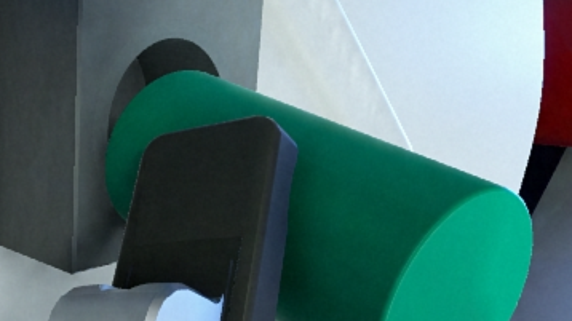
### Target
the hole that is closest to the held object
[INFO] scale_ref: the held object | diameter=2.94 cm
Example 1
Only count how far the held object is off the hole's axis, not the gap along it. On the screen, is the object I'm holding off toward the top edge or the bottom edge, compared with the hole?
bottom

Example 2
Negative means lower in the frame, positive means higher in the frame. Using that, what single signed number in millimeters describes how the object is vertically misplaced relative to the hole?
-5 mm

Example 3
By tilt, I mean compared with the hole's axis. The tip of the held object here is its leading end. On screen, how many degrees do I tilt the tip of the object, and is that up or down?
10°, down

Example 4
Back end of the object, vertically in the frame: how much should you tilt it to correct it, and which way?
10°, up

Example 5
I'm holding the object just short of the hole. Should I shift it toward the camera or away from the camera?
I should shift it away from the camera.

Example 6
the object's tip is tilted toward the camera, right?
no

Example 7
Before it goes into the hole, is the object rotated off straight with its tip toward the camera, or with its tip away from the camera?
It's rotated with its tip away from the camera.

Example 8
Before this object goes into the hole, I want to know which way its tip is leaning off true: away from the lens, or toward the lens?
Away from the lens
